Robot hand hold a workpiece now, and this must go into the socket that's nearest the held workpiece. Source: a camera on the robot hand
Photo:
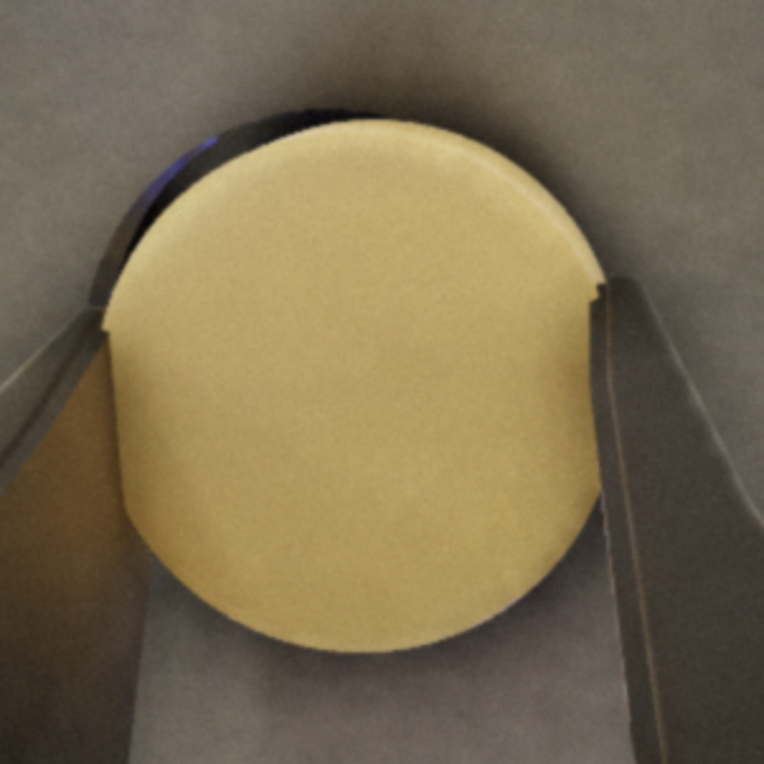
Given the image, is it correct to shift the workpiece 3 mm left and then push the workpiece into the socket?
Yes. It's already straight, so go ahead.
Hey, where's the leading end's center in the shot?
(376, 362)
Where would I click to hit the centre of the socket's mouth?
(328, 360)
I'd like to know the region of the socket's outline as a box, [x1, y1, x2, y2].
[82, 109, 580, 606]
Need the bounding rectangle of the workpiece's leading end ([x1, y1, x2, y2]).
[138, 119, 620, 599]
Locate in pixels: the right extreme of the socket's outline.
(580, 365)
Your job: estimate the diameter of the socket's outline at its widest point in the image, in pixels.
503 px
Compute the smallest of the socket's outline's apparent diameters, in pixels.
489 px
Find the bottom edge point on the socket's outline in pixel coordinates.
(329, 606)
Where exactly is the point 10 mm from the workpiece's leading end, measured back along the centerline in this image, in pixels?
(359, 386)
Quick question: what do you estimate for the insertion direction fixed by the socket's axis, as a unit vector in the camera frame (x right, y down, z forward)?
[0.11, -0.10, 0.99]
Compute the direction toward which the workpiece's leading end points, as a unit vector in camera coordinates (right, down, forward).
[0.11, -0.09, 0.99]
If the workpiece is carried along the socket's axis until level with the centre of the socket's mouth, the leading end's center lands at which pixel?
(377, 360)
